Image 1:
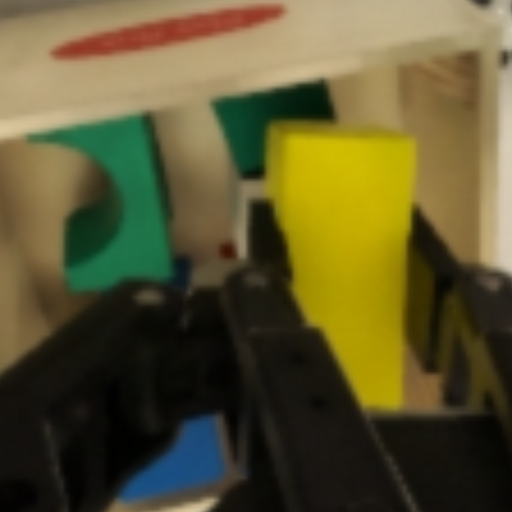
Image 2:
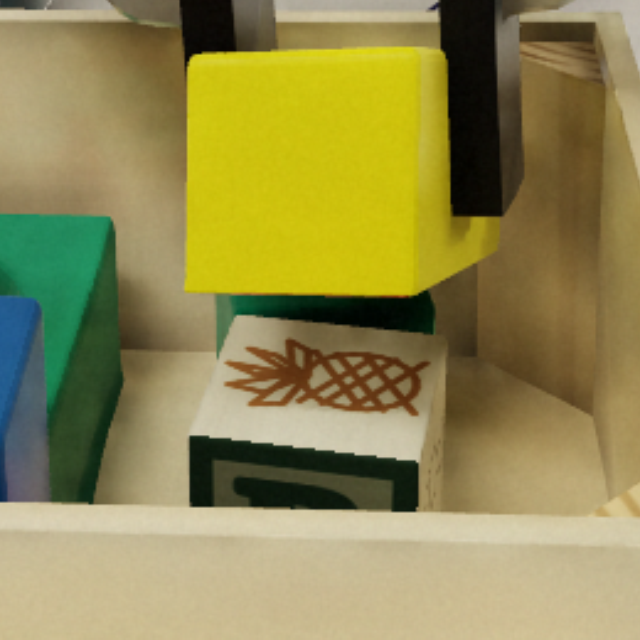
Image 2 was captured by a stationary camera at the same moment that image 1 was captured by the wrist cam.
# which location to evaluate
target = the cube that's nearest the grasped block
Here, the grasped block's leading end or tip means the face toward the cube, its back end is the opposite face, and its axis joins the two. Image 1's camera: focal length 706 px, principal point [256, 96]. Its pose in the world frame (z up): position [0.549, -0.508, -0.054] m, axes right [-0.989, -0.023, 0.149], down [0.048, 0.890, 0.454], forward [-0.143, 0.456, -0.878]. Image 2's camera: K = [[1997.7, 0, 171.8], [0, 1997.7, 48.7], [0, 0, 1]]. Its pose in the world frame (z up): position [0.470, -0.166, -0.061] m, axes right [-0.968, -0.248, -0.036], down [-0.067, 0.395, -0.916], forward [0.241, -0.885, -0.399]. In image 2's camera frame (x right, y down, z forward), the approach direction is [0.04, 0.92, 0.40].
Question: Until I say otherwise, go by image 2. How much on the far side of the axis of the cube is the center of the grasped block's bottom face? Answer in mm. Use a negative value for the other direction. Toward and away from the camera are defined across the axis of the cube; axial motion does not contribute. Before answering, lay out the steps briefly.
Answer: Image 2: leading end at [354, 271], cube at [321, 381]
Image 1: leading end at [320, 239], cube at [294, 222]
Let g be the gap along the axis, d the offset away from image 2's camera, and s the offset to the right in image 2
s ≈ 4.4 mm
In image 2 it looks 14.4 mm out along the axis: 0.84 g + 0.55 d - 0.01 s = 14.4
In image 1 it looks 6.0 mm out along the axis: 0.63 g - 0.77 d + 0.1 s = 6.0
Solving: g = 14.3 mm, d = 4.5 mm
Answer: 4.5
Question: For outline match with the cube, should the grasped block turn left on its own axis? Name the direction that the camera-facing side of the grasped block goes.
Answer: no
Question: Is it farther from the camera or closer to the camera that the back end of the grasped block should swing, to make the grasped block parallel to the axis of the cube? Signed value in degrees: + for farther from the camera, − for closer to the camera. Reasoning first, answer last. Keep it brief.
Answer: If it were straight, the grasped block would be seen about 60° from end-on
It's seen about 84° from end-on
Its back end leans 84 - 60 = 24° farther from the camera, so its leading end points closer to the camera
Answer: -24
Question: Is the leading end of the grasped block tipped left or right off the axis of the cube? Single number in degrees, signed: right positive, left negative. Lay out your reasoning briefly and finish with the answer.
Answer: Leading end at [354, 271]
20 mm back along its center line: [351, 119]
If it were straight, that would be at [354, 135]
The difference has a component of 2.7 px left
At about 7.71 px/mm, that's 2.7 / 7.71 = 0.4 mm
Its back end leans asin(0.4 / 20) = 1° that way, so its leading end points right
Answer: 1
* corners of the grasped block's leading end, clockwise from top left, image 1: [268, 120], [381, 123], [370, 354], [258, 353]
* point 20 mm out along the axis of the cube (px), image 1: [310, 271]
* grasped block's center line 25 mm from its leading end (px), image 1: [337, 268]
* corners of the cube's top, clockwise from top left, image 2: [234, 310], [452, 332], [421, 461], [181, 433]
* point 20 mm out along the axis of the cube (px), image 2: [320, 249]
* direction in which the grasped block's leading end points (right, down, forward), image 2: [0.02, 1.00, -0.01]
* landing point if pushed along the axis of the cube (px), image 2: [354, 363]
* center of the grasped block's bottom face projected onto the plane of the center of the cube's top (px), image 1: [308, 205]
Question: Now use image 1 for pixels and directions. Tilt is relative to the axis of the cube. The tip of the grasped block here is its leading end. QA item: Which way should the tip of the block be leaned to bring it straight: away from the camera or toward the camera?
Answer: The tip should be leaned 24° toward the camera.
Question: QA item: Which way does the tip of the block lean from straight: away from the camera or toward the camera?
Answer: The tip leans 24° away from the camera.
